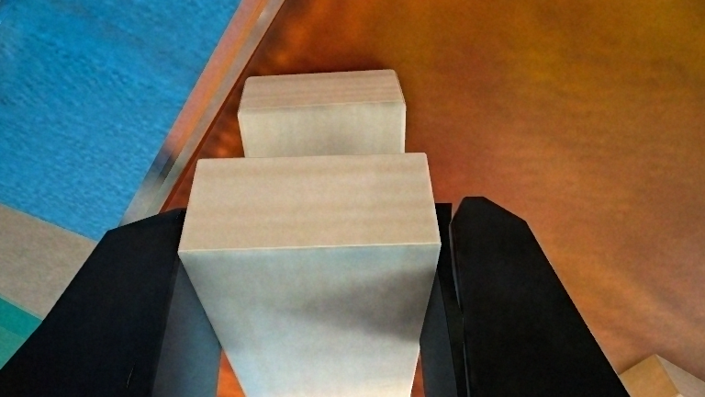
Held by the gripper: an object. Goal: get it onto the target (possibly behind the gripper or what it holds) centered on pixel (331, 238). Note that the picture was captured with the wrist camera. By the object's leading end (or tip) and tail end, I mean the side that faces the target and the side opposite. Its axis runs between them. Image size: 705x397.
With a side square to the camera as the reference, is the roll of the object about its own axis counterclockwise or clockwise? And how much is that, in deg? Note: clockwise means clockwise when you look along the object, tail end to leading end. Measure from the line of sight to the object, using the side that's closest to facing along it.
3° counterclockwise

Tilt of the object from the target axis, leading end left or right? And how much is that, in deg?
1° right

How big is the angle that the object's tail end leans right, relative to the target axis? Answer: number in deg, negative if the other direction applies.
-1

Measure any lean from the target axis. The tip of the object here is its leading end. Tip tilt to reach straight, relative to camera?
13° away from the camera.

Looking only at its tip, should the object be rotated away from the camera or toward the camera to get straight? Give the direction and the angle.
Away from the camera, 13°
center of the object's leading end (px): (324, 278)

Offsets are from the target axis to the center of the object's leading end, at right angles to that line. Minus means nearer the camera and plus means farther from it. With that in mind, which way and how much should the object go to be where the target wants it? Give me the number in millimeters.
+7.6 mm

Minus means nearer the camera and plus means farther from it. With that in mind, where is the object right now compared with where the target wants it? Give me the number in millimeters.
-7.6 mm
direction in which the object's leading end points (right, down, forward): [-0.03, -0.77, 0.64]
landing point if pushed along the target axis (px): (323, 210)

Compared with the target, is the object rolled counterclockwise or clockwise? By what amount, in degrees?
1° clockwise
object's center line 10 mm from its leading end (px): (324, 333)
